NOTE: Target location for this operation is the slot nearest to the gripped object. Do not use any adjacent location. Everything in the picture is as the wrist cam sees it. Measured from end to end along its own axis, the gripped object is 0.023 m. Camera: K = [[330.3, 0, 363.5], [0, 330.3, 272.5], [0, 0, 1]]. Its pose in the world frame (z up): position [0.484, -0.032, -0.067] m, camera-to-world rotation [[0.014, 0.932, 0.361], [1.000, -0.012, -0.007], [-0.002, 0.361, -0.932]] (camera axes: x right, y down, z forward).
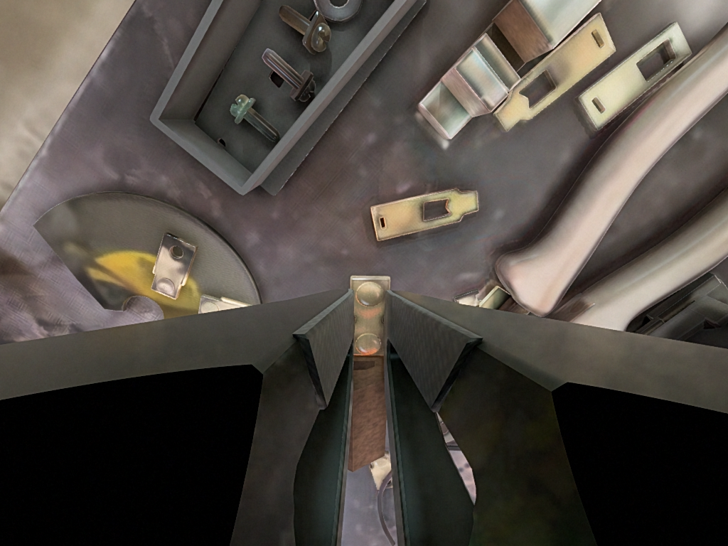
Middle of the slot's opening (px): (353, 365)
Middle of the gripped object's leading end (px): (368, 355)
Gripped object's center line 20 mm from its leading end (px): (370, 290)
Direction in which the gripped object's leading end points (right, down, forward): [-0.02, 0.90, 0.43]
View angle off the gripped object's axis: 50°
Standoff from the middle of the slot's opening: 0.9 mm
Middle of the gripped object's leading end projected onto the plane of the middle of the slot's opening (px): (367, 357)

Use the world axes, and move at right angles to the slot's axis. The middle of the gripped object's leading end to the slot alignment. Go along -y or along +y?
-y

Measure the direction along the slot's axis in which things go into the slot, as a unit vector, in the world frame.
[1.00, -0.03, 0.00]

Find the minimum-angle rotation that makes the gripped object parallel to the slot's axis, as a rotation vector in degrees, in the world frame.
[0, -5, 1]

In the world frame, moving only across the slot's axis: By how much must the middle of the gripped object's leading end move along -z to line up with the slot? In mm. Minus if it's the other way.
-3.4

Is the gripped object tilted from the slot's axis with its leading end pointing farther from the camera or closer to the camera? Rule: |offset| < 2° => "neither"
Farther

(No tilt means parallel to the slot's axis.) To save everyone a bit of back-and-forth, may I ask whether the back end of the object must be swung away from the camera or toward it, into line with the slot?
Away

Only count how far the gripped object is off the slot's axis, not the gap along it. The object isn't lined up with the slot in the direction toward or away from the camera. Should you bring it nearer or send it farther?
Nearer

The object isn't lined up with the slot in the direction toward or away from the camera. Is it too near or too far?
Too far
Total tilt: 5°
